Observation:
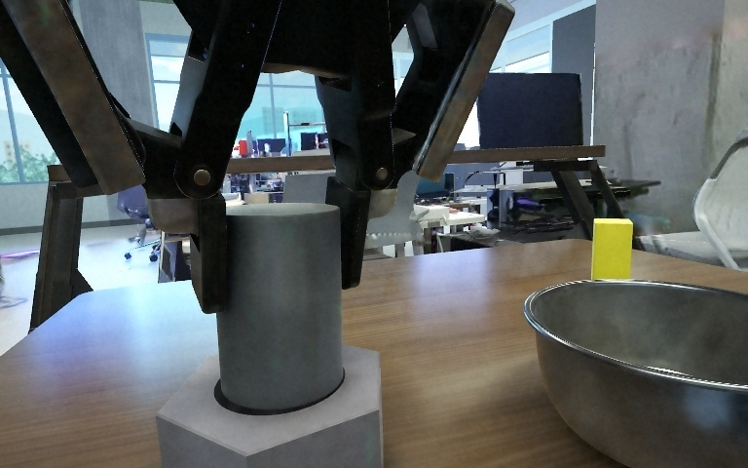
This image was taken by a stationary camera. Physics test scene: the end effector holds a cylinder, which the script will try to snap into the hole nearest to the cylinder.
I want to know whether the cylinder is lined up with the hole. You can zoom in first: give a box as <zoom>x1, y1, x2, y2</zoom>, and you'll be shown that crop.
<zoom>70, 78, 460, 468</zoom>
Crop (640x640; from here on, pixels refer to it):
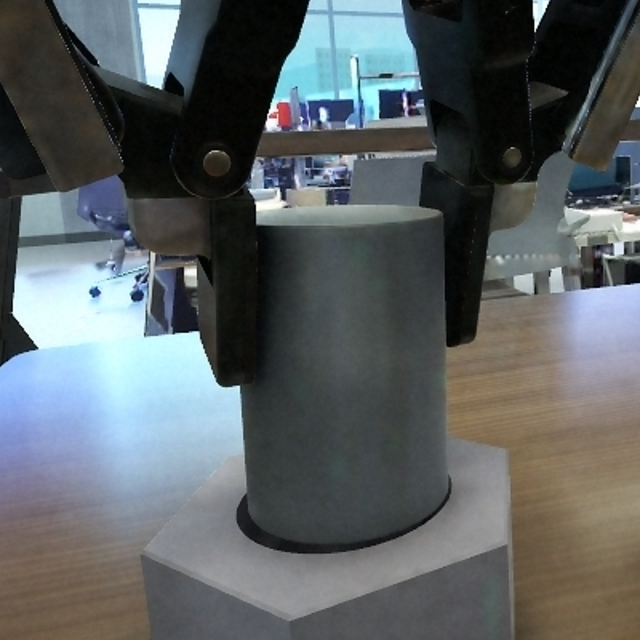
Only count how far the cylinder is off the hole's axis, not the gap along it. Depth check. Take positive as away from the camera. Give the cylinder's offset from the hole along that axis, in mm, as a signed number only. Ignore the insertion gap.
-3
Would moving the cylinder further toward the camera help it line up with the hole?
No
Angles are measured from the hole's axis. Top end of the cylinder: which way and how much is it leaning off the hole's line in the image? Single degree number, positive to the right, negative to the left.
2°
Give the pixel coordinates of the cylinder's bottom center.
[351, 490]
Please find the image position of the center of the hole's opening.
[347, 493]
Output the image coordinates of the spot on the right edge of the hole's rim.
[450, 477]
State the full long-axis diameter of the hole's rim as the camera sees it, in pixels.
217 px
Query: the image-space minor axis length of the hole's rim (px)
101 px
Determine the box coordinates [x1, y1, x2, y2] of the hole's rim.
[236, 448, 451, 553]
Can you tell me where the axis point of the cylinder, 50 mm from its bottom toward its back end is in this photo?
[341, 270]
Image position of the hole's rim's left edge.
[236, 510]
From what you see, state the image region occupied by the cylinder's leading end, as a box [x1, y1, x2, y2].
[248, 448, 448, 545]
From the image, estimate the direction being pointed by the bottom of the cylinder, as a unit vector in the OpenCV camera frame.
[0.01, 0.99, 0.16]
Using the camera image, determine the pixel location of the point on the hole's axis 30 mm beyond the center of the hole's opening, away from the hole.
[337, 366]
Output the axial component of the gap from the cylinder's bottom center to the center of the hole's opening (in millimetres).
2 mm
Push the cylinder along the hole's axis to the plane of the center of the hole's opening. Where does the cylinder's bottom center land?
[351, 497]
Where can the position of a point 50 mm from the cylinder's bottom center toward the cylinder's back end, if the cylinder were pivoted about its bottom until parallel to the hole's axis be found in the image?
[333, 270]
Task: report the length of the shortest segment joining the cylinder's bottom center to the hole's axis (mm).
3 mm
